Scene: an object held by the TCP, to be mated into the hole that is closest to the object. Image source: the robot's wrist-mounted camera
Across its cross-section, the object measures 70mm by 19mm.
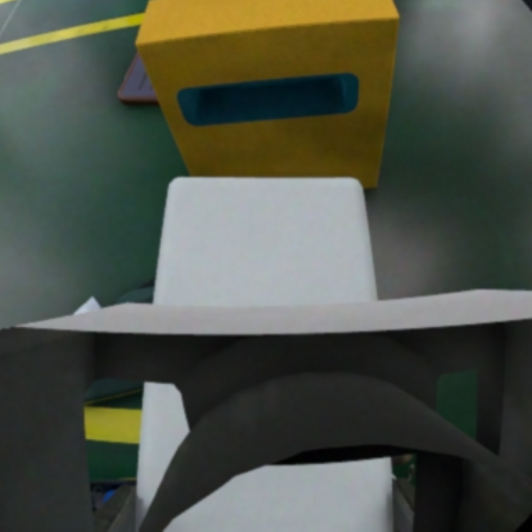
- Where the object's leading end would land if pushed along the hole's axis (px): (263,77)
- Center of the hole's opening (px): (268,100)
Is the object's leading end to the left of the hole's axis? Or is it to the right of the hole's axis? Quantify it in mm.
2.0 mm left
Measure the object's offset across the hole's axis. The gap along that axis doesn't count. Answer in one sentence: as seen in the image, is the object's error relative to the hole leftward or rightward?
Its error is leftward.
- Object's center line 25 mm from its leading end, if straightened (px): (266,248)
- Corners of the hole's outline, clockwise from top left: (186,90), (346,75), (345,110), (198,123)
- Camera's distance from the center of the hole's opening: 21.0 cm
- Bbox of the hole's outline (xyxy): [186, 75, 346, 123]
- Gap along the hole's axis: 58.8 mm
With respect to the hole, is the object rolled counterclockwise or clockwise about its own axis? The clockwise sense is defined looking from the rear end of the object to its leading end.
Clockwise
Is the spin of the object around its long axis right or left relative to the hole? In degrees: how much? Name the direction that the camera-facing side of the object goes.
7° right
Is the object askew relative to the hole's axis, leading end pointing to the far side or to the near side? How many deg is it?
1° to the far side
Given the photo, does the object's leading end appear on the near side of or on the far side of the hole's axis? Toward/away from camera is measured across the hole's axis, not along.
Near side
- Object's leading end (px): (265,187)
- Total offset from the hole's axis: 15.3 mm
